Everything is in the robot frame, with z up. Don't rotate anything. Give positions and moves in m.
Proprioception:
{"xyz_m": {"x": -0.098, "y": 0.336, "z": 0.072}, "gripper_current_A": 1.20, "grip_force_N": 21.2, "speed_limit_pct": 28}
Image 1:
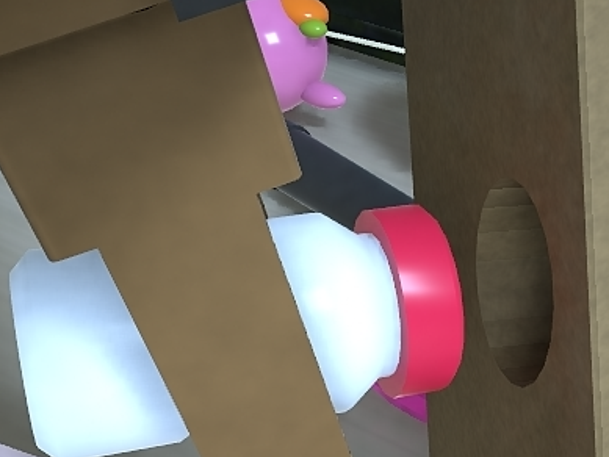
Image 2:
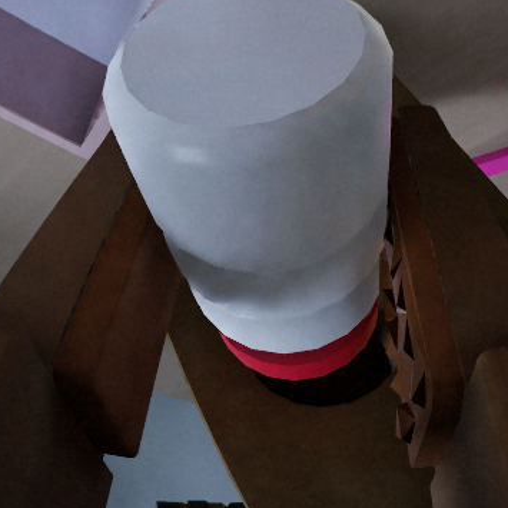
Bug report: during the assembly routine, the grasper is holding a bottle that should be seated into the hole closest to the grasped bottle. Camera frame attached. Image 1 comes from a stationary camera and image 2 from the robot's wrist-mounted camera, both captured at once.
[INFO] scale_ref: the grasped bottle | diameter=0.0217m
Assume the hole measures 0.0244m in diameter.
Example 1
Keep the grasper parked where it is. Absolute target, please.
{"x": -0.098, "y": 0.336, "z": 0.072}
